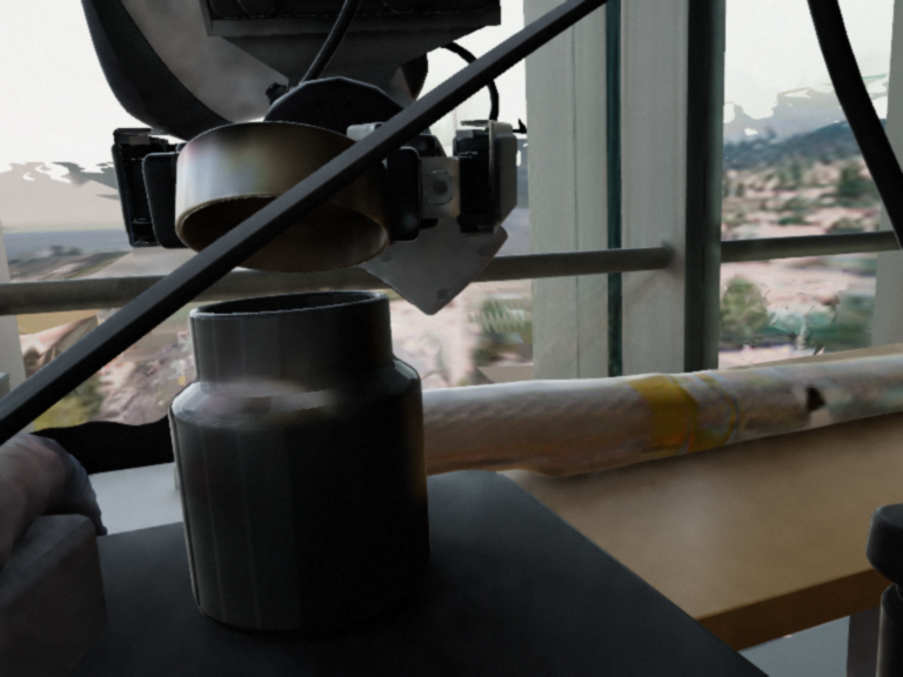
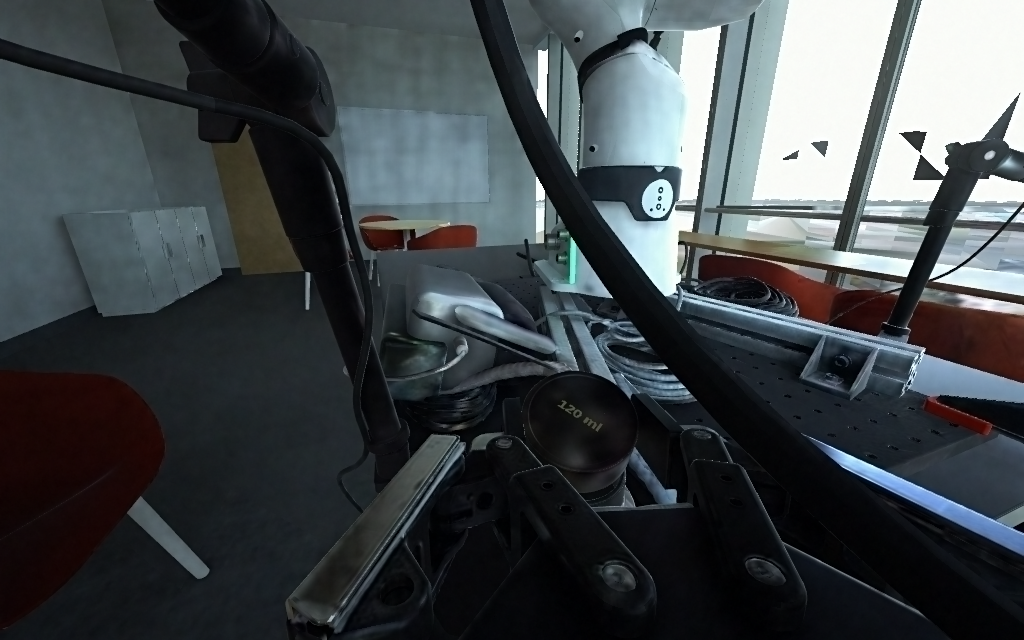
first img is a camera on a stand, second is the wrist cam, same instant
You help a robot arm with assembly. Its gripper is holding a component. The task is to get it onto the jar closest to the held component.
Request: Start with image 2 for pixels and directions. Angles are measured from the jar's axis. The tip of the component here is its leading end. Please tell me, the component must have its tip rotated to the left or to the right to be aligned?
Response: To the right.
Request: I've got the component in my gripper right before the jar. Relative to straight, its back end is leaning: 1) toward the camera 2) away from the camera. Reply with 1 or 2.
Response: 1
